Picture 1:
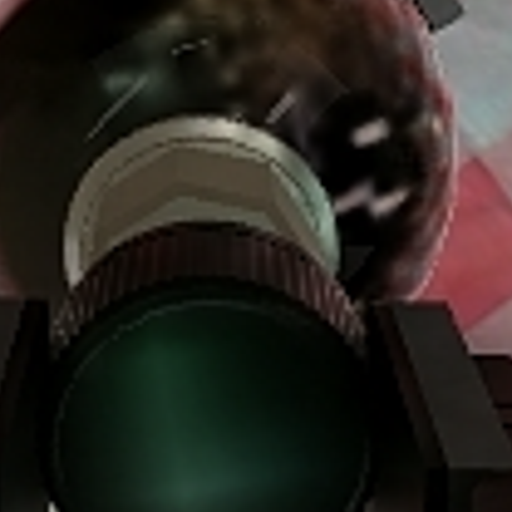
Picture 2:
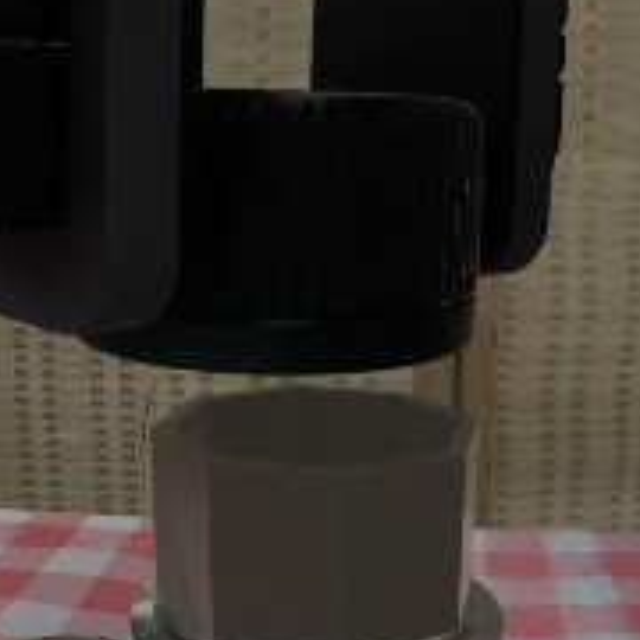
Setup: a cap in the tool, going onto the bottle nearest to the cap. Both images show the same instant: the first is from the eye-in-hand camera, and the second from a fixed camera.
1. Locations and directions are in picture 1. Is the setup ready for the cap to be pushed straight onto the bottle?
Not yet. Move the cap 4.3 mm nearer to the camera. Then guide it straight on.
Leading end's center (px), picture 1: (207, 370)
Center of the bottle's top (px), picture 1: (201, 302)
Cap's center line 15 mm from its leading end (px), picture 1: (208, 437)
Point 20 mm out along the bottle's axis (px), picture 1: (201, 385)
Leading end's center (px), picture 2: (273, 329)
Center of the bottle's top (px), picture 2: (318, 422)
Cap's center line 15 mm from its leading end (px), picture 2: (279, 126)
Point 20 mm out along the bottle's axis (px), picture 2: (323, 147)
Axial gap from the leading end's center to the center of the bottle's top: 6.4 mm
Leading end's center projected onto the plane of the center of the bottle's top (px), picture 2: (273, 412)
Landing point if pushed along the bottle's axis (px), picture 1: (206, 344)
